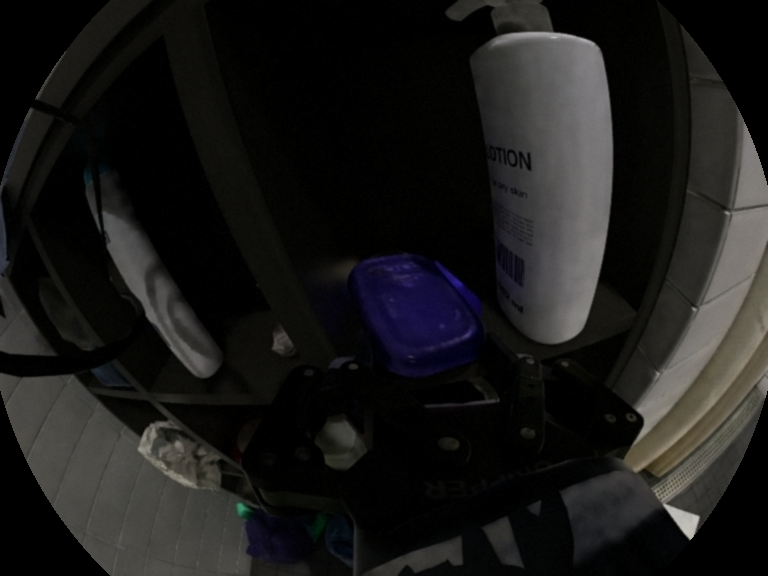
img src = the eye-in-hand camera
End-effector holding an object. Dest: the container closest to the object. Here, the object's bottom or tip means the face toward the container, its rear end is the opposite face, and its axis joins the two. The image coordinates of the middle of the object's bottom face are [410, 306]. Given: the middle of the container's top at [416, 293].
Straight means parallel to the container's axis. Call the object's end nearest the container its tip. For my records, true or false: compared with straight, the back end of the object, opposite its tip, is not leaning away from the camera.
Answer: True
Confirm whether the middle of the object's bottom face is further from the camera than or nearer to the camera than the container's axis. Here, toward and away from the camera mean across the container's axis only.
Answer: Nearer
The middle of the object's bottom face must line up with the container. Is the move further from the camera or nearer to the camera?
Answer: Further
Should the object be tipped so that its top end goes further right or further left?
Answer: left
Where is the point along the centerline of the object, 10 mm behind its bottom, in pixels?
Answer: [412, 294]
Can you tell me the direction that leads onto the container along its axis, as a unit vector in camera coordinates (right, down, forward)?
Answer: [0.24, 0.80, 0.55]
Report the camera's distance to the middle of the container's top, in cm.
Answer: 21.8 cm
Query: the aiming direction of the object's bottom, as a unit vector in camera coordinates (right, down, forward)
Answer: [-0.03, 0.79, 0.61]
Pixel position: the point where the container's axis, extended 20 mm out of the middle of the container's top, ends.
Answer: [412, 273]
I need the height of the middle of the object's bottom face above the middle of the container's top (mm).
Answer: 15 mm
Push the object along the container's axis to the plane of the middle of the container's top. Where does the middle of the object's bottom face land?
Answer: [414, 321]
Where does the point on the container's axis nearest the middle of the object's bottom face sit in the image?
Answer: [413, 279]
